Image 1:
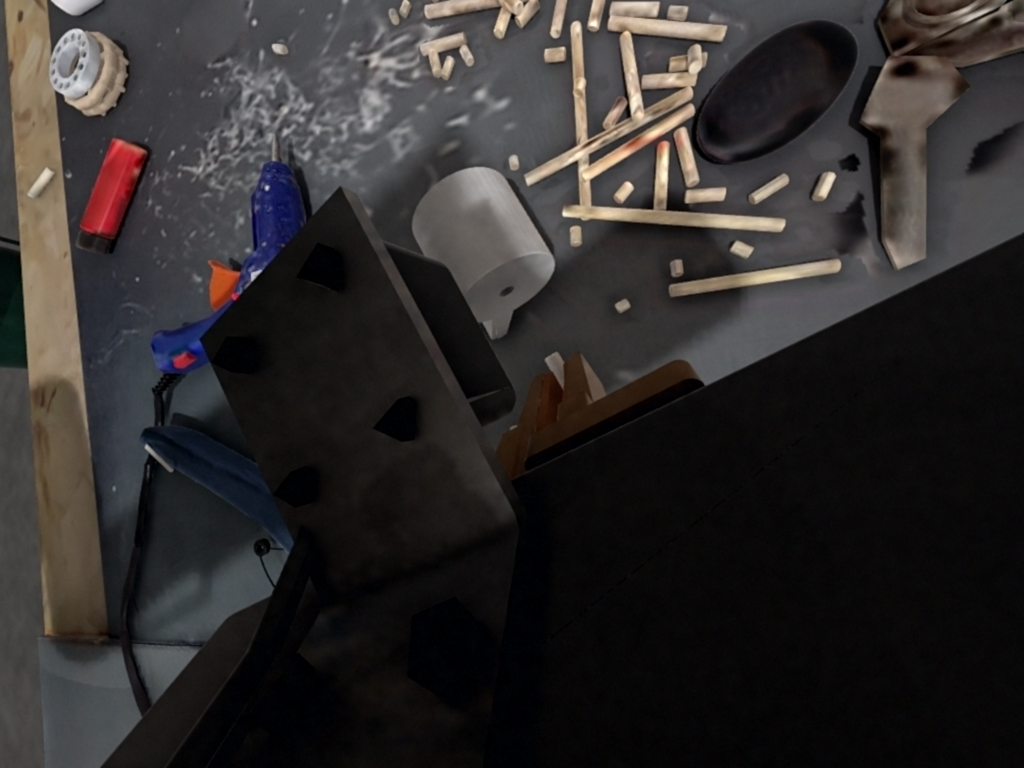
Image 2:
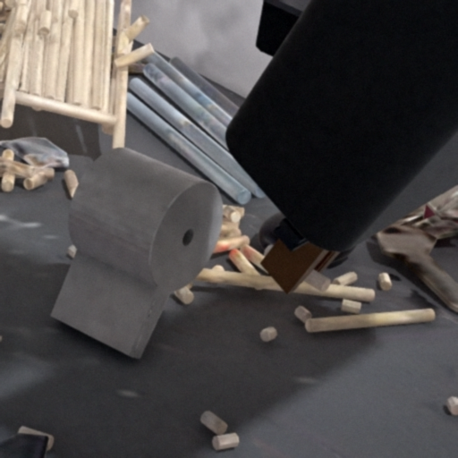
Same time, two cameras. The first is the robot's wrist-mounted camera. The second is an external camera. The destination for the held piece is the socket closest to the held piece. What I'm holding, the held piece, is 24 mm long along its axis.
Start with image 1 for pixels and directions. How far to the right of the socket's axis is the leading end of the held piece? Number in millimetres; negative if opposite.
2

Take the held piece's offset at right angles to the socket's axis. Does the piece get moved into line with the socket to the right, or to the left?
left
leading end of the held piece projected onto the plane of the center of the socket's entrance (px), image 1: (508, 281)
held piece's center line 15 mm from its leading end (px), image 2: (304, 273)
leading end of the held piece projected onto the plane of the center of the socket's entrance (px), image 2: (196, 219)
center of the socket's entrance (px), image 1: (506, 291)

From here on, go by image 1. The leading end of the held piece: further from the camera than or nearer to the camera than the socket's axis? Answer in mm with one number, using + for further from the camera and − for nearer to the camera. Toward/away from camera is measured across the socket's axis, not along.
-6
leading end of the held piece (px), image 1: (551, 355)
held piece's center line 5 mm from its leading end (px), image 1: (558, 369)
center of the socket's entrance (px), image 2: (188, 237)
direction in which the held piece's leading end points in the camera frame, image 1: [-0.50, -0.87, 0.06]
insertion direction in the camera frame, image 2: [-0.80, -0.34, 0.49]
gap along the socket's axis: 29 mm
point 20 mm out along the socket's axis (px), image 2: (236, 259)

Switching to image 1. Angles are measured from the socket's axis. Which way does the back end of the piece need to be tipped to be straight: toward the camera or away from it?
The back end needs to be tipped toward the camera.

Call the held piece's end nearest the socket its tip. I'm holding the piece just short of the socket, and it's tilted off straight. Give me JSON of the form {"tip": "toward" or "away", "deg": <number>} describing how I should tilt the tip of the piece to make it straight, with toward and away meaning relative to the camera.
{"tip": "away", "deg": 7}
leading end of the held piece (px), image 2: (267, 250)
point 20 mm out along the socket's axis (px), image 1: (534, 339)
